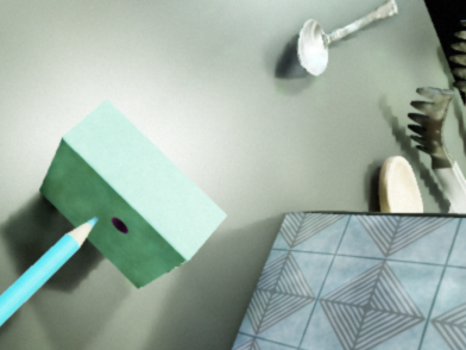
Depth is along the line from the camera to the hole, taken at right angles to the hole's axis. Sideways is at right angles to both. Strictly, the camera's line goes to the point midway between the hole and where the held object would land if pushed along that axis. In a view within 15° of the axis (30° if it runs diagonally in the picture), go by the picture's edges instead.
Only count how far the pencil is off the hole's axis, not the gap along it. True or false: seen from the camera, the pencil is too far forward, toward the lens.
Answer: True
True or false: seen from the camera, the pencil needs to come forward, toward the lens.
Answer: False
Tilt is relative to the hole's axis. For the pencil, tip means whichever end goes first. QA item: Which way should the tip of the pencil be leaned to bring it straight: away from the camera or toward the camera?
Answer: The tip should be leaned 3° toward the camera.
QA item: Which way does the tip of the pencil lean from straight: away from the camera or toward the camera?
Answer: The tip leans 3° away from the camera.
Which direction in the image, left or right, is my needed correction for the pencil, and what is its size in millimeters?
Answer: Right, 8 mm
